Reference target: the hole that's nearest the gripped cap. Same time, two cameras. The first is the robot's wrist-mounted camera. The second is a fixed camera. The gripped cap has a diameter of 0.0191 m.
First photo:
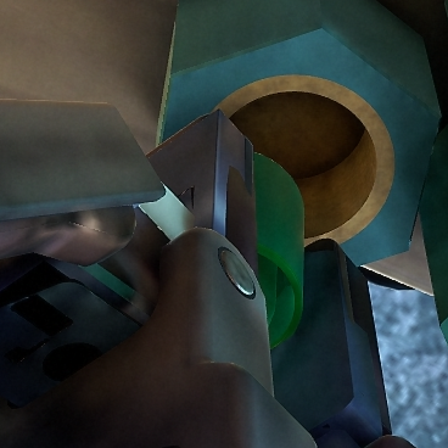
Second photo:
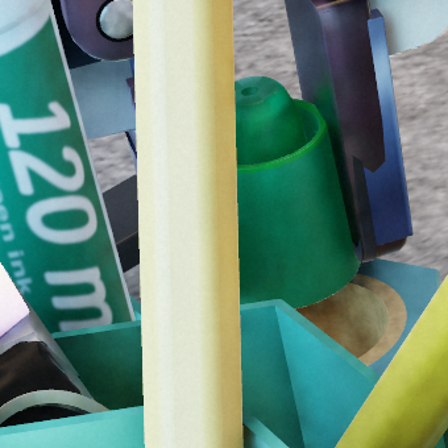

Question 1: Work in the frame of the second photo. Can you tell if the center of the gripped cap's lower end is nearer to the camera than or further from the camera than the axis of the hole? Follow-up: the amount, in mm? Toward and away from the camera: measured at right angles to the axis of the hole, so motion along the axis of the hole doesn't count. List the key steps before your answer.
The second photo: leading end at (288, 270), hole at (305, 327)
The first photo: leading end at (228, 214), hole at (292, 167)
Let g be the gap along the axis, d the offset away from the second photo's camera, and s the offset to the right in the second photo
s ≈ -0.6 mm
In the second photo it looks 7.8 mm out along the axis: 0.83 g + 0.55 d = 7.8
In the first photo it looks -8.4 mm across the axis (right is positive): -0.9 d - 0.43 s = -8.4
Solving: g = 3.0 mm, d = 9.6 mm
So: Further, 9.6 mm

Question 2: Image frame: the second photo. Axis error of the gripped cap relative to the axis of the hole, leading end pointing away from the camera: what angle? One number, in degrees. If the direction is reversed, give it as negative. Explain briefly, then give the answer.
If it were straight, the gripped cap would be seen about 58° from end-on
It's seen about 58° from end-on
Its back end leans 58 - 58 = 0°
So: 0

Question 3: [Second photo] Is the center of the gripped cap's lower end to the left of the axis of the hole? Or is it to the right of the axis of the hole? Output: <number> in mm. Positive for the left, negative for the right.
0.6

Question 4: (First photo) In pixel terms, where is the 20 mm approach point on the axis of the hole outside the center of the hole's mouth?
(296, 249)

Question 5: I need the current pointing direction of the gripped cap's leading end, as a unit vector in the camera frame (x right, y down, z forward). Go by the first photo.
[-0.04, -0.43, 0.90]

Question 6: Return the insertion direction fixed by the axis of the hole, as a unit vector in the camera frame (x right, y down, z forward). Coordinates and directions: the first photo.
[-0.03, -0.42, 0.90]

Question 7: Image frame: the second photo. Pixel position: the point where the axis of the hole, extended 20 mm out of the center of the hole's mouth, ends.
(277, 193)

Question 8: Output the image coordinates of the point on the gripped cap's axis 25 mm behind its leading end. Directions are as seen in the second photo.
(252, 103)

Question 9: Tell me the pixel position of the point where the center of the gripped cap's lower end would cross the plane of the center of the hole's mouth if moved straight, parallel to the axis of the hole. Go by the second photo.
(292, 289)

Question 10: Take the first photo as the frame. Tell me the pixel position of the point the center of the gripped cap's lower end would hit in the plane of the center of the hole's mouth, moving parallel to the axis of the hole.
(228, 202)
